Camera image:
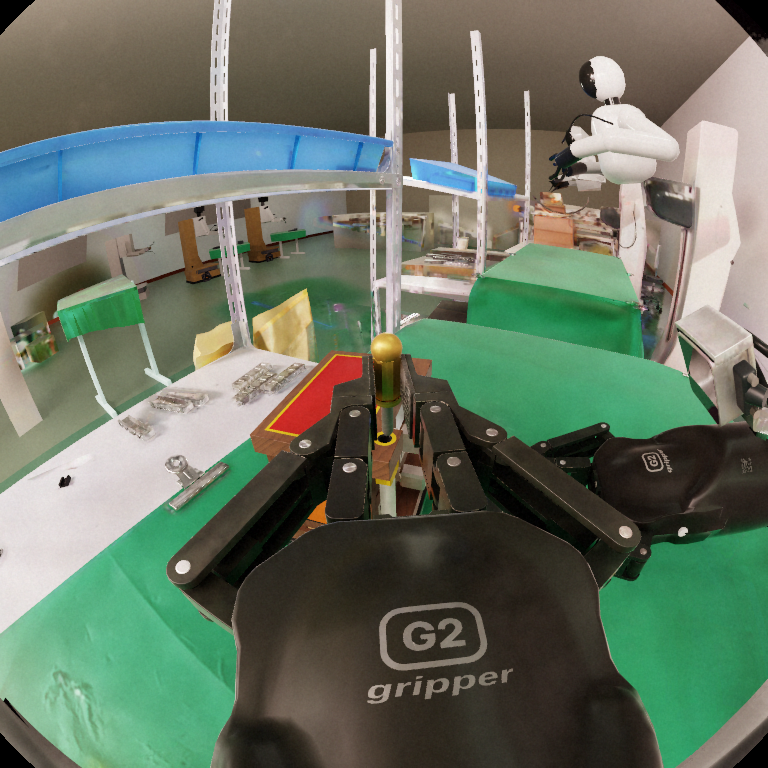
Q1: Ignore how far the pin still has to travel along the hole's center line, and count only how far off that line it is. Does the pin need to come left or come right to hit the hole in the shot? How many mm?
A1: Left, 1.7 mm
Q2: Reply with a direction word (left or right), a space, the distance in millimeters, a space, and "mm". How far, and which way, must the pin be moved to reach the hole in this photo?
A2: left 1.7 mm
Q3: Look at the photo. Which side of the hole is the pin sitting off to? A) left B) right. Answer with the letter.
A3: B
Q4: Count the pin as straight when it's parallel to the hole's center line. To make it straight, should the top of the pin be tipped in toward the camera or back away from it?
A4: It should be tipped 8 degrees back away from the camera.
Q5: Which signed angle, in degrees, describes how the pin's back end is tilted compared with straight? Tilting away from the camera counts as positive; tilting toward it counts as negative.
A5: -8°
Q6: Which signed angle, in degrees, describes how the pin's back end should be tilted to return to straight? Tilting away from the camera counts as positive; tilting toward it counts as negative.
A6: +8°
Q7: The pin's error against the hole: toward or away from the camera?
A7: Toward
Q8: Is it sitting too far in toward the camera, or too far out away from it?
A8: Too far in toward the camera
